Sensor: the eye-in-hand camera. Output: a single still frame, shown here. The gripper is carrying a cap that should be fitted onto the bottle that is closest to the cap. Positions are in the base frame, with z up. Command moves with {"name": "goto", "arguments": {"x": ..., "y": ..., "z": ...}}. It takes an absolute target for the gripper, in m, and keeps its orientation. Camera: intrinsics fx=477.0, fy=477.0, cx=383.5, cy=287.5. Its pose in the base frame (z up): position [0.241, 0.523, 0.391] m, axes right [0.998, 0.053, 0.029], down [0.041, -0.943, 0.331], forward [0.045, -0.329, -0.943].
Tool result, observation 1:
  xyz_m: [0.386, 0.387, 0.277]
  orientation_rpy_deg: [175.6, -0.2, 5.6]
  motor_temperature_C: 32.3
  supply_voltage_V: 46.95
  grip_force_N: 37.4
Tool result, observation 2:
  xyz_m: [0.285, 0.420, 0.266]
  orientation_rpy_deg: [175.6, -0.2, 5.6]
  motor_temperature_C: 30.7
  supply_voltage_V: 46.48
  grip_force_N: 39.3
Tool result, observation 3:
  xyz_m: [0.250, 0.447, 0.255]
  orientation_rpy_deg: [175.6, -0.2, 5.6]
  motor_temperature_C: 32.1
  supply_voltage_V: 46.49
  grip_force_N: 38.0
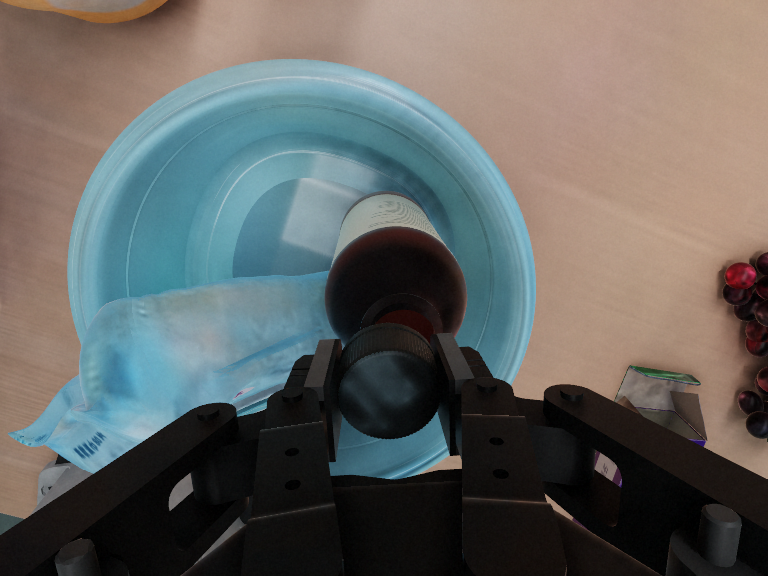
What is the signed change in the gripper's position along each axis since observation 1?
[-0.136, 0.060, -0.022]
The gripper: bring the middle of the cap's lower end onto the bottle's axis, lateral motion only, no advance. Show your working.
Now at [0.250, 0.447, 0.255]
Move by [0.007, -0.003, 0.000]
x: 0.250 + 0.007 = 0.257
y: 0.447 - 0.003 = 0.444
z: 0.255 + 0.000 = 0.255
Final answer: {"name": "goto", "arguments": {"x": 0.257, "y": 0.444, "z": 0.255}}
